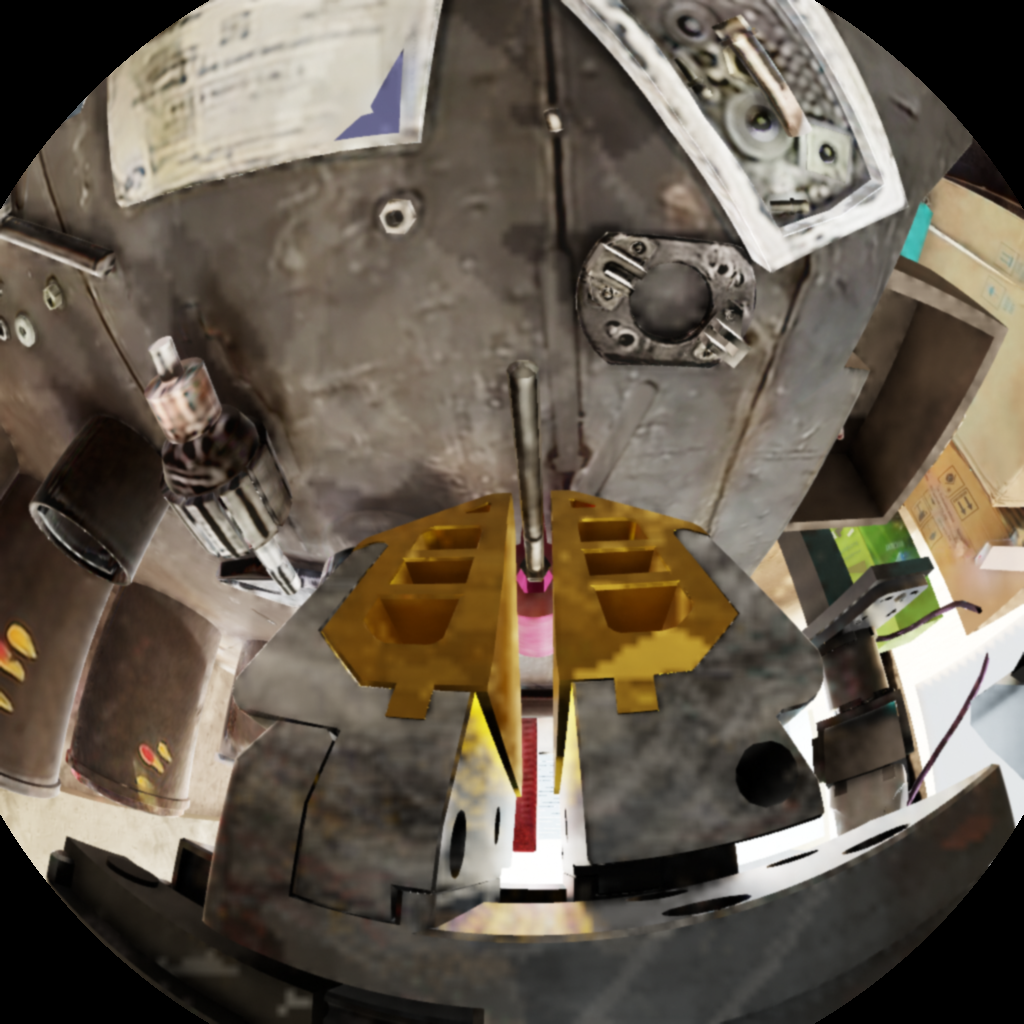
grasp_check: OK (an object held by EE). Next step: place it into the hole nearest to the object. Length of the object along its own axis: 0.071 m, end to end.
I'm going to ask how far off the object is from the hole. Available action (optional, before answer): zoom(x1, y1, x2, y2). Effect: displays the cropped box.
zoom(480, 510, 600, 630)
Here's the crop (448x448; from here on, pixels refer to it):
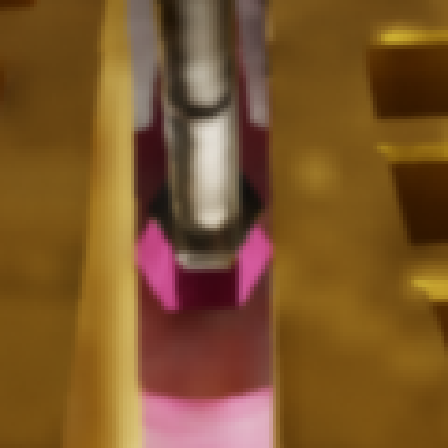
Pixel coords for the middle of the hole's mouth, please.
[202, 251]
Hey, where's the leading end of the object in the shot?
[207, 232]
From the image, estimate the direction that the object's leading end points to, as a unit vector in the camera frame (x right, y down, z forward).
[0.08, 0.56, 0.83]
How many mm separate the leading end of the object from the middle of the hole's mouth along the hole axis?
3 mm
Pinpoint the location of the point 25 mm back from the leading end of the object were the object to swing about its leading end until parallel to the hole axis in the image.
[196, 33]
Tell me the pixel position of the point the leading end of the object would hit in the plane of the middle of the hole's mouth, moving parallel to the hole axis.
[208, 248]
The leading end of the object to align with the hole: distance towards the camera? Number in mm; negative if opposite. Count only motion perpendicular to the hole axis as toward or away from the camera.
0
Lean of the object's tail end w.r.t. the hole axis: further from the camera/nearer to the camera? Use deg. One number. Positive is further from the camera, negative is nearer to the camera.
-5
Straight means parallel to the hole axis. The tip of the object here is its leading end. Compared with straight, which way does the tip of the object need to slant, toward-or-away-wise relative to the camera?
Toward the camera
